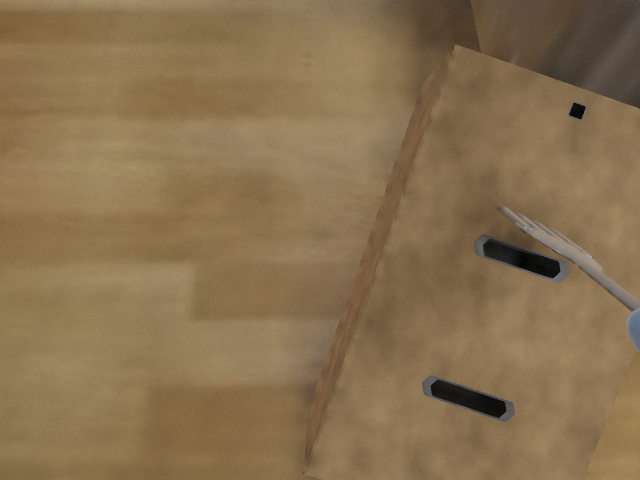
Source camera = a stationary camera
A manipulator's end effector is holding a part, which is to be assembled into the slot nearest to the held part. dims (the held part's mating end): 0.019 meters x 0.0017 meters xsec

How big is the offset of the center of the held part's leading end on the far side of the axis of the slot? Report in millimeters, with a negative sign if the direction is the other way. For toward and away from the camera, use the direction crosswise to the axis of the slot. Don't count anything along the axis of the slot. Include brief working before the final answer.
Leading end at x=526, y=219, slot at x=521, y=258
Gap along the axis ≈ 2.9 mm
Pushed straight in, it lands at x=521, y=219
Its miss has a component of 8.4 px towards the camera
Scale that way ≈ 3.74 px/mm
Offset = 8.4 / 3.74 = 2.2 mm
=> -2.2
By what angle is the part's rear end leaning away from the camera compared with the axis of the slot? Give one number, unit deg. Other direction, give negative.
0
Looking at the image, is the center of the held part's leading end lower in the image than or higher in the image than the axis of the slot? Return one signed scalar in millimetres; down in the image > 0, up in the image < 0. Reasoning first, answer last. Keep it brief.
Leading end at x=526, y=219, slot at x=521, y=258
Gap along the axis ≈ 2.9 mm
Pushed straight in, it lands at x=521, y=219
Its miss has a component of 38.6 px up in the image
Scale that way ≈ 3.76 px/mm
Offset = 38.6 / 3.76 = 10.3 mm
=> -10.3
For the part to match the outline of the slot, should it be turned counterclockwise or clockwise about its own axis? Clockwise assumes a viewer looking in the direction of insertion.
Counterclockwise
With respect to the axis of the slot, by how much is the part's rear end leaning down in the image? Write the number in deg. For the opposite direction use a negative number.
+14
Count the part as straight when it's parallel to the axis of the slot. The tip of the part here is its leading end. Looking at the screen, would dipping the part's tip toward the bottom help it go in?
Yes
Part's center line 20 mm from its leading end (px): x=558, y=245
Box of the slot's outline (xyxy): [482, 239, 560, 277]
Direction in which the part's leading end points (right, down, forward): [0.06, -0.32, 0.95]
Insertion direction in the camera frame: [0.01, -0.08, 1.00]
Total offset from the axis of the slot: 10.5 mm
